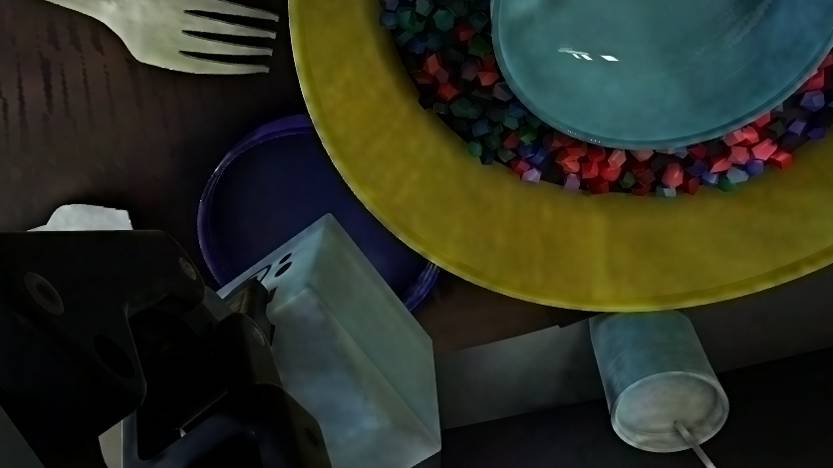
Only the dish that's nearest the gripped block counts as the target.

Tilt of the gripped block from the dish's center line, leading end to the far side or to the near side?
far side

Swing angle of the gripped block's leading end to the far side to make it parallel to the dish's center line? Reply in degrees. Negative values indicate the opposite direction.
-15

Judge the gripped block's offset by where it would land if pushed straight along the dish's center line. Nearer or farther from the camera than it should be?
nearer

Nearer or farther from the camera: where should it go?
farther
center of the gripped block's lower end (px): [311, 324]
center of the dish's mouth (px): [318, 242]
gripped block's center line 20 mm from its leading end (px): [303, 354]
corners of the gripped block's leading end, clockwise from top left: [192, 308], [330, 208], [432, 340], [294, 427]
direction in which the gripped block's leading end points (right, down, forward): [0.10, -0.35, 0.93]
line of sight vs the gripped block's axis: 25°
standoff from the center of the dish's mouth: 69 mm
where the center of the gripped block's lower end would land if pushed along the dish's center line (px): [340, 206]
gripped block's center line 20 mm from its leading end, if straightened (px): [299, 370]
